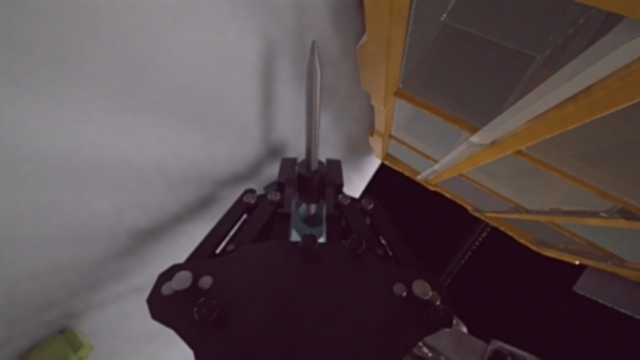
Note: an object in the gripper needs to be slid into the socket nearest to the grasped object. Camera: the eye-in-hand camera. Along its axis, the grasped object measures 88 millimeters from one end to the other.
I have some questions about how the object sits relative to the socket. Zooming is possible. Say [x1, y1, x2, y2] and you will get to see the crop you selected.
[250, 120, 380, 250]
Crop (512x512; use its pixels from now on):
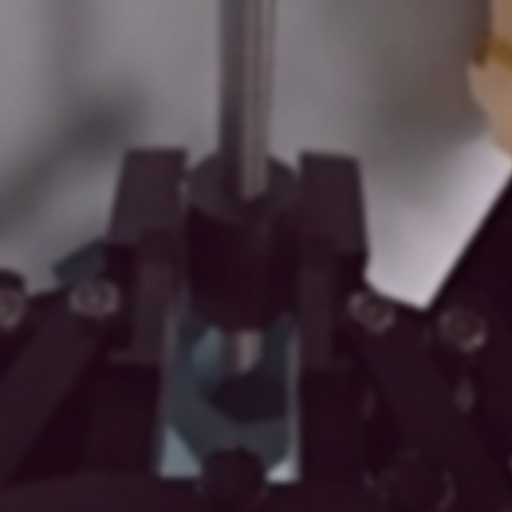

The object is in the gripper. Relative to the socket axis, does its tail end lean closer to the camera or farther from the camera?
Farther

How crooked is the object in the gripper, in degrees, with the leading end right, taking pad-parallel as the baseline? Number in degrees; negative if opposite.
0

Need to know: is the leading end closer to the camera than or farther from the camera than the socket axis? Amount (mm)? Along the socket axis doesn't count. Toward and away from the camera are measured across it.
Closer, 0.5 mm

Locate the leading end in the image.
[238, 365]

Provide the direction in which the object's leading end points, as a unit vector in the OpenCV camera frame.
[-0.04, 0.73, 0.68]

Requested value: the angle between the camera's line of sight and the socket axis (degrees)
21°

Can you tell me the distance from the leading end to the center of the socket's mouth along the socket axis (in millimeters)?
1.3 mm

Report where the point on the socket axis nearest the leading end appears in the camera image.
[254, 362]

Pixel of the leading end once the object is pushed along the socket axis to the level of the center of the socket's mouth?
[238, 368]

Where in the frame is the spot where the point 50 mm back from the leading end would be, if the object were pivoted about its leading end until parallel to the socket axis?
[238, 181]
